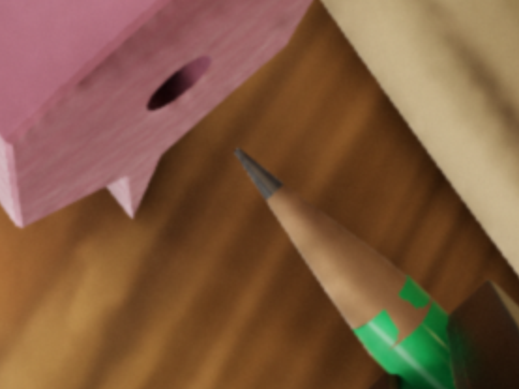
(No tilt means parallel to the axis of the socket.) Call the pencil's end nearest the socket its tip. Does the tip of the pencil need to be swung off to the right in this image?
Yes.
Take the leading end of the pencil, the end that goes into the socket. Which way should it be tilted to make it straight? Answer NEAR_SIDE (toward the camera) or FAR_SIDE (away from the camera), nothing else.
FAR_SIDE
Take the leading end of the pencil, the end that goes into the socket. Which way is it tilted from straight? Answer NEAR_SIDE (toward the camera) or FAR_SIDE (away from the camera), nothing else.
NEAR_SIDE
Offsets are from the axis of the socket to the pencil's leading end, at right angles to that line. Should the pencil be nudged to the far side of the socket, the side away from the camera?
No
